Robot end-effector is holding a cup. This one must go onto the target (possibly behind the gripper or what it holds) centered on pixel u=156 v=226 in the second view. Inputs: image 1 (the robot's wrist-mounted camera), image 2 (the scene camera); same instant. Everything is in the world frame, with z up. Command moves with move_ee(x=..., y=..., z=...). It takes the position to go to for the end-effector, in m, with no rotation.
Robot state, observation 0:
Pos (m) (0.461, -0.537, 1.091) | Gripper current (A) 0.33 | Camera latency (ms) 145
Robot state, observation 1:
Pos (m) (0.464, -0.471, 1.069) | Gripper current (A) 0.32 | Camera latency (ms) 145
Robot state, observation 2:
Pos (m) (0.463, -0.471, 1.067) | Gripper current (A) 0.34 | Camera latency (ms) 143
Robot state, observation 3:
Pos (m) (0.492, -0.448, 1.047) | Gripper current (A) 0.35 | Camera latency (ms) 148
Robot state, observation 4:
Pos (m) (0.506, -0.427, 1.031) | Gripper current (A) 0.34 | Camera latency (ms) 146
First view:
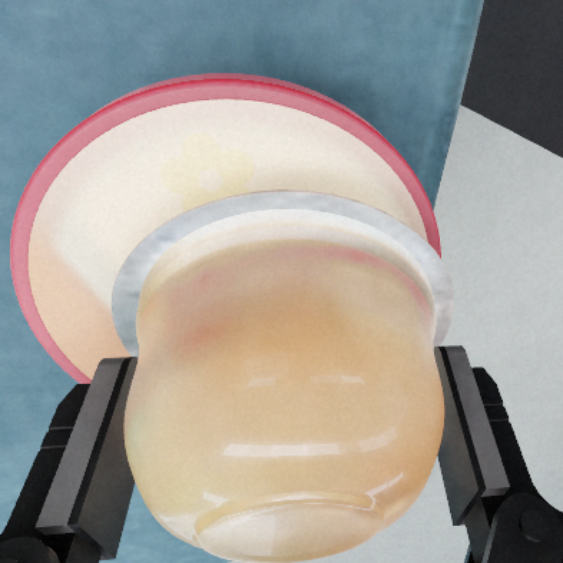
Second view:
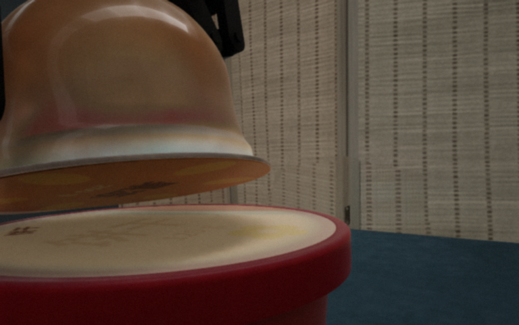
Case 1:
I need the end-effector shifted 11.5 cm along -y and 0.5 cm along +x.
move_ee(x=0.511, y=-0.542, z=1.031)

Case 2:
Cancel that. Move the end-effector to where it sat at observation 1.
move_ee(x=0.464, y=-0.471, z=1.069)
